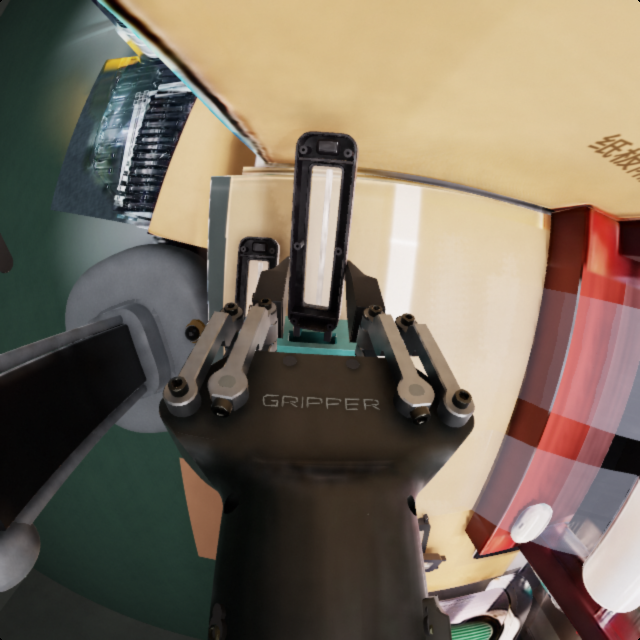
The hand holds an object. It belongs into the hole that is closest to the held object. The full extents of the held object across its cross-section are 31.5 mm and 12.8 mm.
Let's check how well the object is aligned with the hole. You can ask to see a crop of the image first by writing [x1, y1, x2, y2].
[210, 140, 470, 400]
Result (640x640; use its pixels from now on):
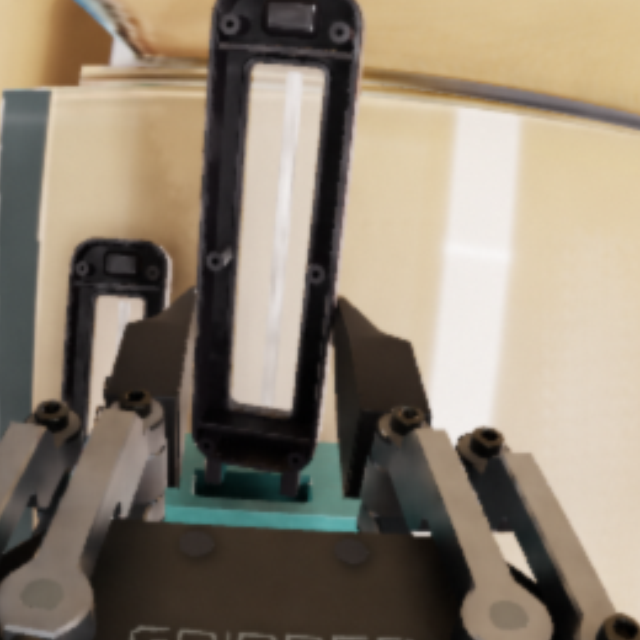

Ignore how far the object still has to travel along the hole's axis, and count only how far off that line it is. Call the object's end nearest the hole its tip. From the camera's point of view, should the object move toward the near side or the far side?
Toward the far side.

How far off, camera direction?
5 mm too close to the camera.

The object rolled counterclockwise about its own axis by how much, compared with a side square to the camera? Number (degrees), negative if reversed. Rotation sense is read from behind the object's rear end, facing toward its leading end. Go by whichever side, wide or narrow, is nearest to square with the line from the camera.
-9

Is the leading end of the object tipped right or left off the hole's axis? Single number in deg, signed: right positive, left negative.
0

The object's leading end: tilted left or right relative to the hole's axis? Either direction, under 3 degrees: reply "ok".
ok

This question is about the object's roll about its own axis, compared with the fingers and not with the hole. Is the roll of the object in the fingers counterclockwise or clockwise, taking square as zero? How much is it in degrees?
Clockwise, 12 degrees

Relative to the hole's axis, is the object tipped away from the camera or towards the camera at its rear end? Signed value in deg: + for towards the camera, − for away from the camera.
0

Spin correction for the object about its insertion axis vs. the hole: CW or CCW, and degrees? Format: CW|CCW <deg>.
CCW 11
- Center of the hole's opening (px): (252, 485)
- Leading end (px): (252, 482)
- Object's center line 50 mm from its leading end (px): (266, 301)
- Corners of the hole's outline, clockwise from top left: (195, 468), (310, 476), (312, 503), (190, 496)
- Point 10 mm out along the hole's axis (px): (254, 454)
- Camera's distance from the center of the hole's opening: 20.7 cm
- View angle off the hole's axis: 56 degrees
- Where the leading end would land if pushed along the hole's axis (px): (251, 496)
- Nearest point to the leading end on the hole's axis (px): (253, 471)
